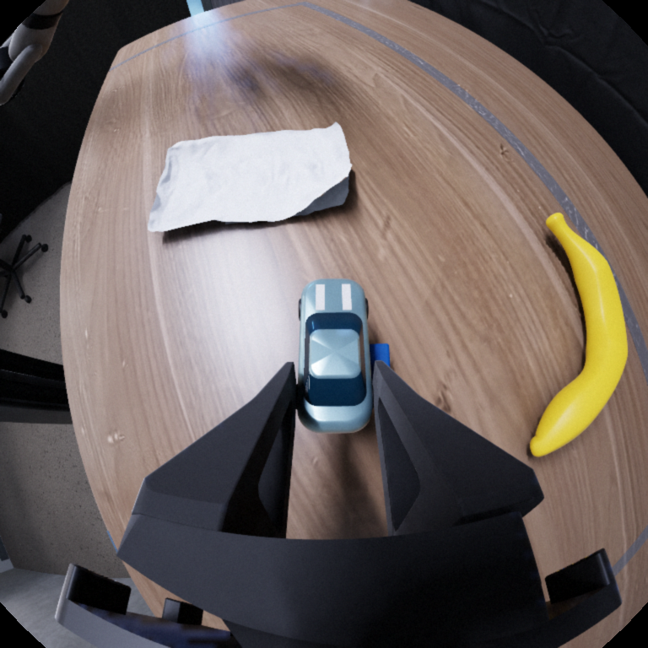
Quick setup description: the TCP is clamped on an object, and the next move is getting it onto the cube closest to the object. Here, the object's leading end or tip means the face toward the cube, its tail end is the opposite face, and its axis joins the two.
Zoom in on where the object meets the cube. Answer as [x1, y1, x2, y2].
[230, 260, 430, 460]
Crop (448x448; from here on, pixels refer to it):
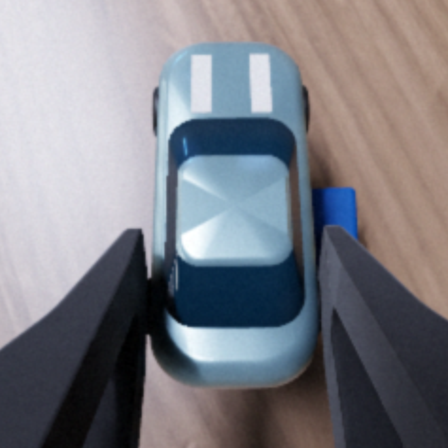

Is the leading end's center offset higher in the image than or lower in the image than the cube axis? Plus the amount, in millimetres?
higher, 5 mm

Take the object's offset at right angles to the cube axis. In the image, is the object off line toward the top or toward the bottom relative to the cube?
Toward the top

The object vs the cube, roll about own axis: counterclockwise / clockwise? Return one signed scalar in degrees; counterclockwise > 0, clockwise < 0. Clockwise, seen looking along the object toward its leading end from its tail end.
-1

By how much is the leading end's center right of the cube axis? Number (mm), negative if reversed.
-16

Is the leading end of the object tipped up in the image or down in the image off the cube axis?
down

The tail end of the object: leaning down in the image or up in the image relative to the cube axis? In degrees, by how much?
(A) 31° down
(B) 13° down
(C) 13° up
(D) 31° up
C

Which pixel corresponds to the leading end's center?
x=231, y=213

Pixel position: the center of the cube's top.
x=302, y=244

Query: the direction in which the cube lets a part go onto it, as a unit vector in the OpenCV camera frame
[0.03, 0.26, 0.96]

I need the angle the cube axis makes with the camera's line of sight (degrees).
9°

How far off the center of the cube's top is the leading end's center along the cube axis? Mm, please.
Unclear from nearly end-on: roughly 5 to 20 mm. A side view would settle it.

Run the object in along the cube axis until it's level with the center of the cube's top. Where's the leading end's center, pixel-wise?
x=231, y=220

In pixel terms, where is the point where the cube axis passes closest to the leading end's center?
x=307, y=238
